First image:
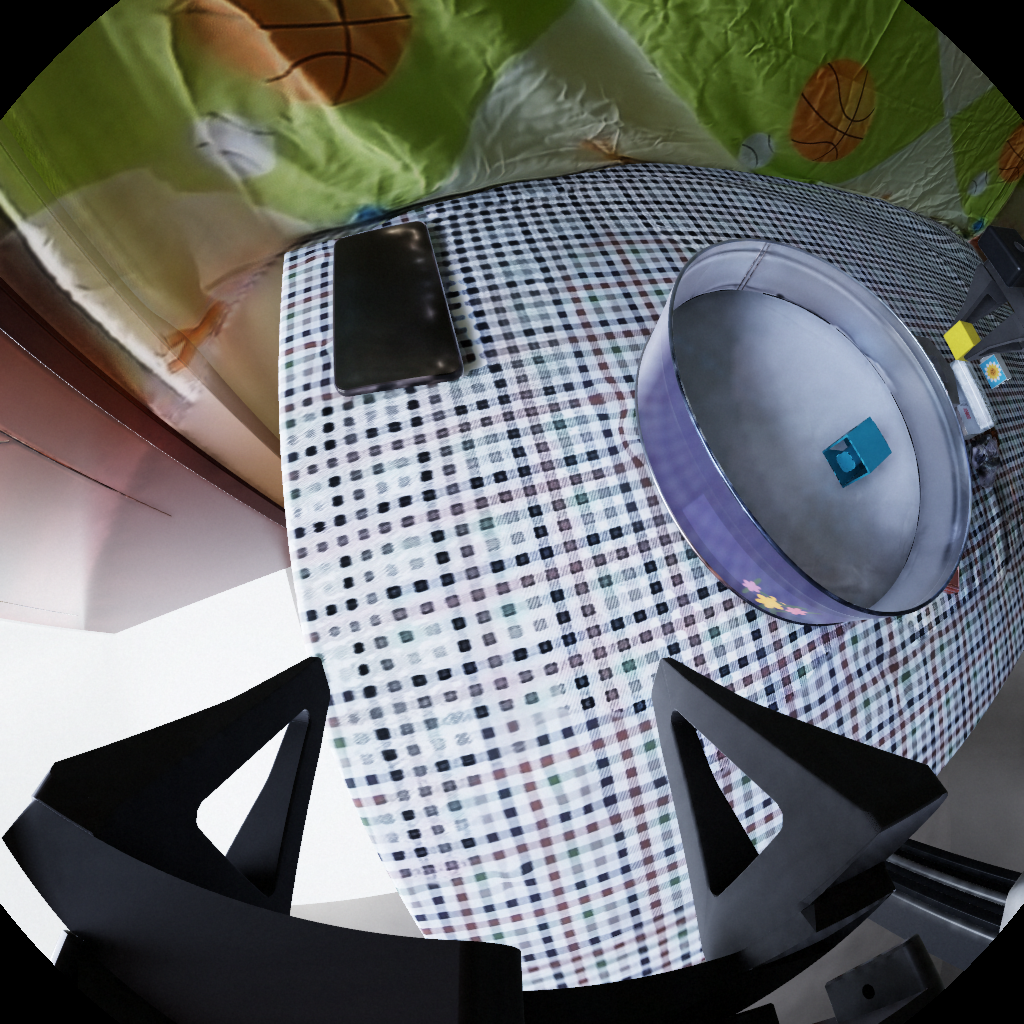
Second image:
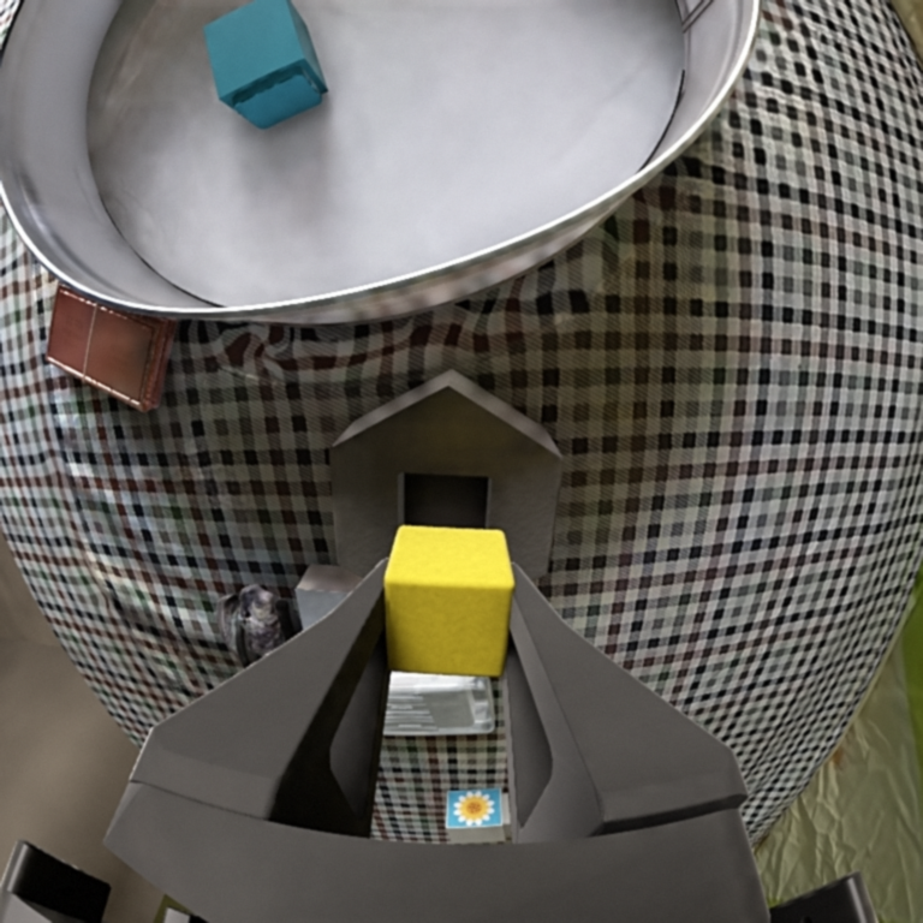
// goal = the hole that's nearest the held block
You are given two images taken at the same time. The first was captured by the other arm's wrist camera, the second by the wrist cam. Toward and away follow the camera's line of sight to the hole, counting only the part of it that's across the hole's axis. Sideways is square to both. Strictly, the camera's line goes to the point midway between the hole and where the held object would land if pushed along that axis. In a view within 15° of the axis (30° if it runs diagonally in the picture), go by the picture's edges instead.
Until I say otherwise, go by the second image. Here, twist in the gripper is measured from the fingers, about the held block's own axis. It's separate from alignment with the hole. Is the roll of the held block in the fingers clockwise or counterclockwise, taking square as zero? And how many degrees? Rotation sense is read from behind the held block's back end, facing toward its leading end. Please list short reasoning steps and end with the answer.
Across its leading end, its midline runs from [399, 569] to [500, 574]
Square in the fingers, that would run from [399, 569] to [500, 573]
So it's rolled about 1° clockwise
So: clockwise, 1 degree
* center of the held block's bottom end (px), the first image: [955, 348]
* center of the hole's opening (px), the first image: [935, 368]
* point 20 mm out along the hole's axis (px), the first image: [948, 358]
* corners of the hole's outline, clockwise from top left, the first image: [922, 353], [935, 356], [948, 382], [935, 381]
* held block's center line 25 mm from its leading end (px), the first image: [971, 335]
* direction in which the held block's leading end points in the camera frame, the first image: [0.02, 0.27, 0.96]
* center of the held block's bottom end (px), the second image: [449, 572]
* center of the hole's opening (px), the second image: [443, 517]
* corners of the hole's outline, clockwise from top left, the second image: [397, 472], [492, 476], [486, 557], [398, 553]
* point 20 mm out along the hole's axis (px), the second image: [440, 547]
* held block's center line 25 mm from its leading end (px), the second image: [446, 627]
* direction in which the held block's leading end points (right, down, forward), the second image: [0.01, -0.28, 0.96]
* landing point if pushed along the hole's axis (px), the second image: [452, 517]
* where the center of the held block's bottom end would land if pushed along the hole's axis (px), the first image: [934, 365]
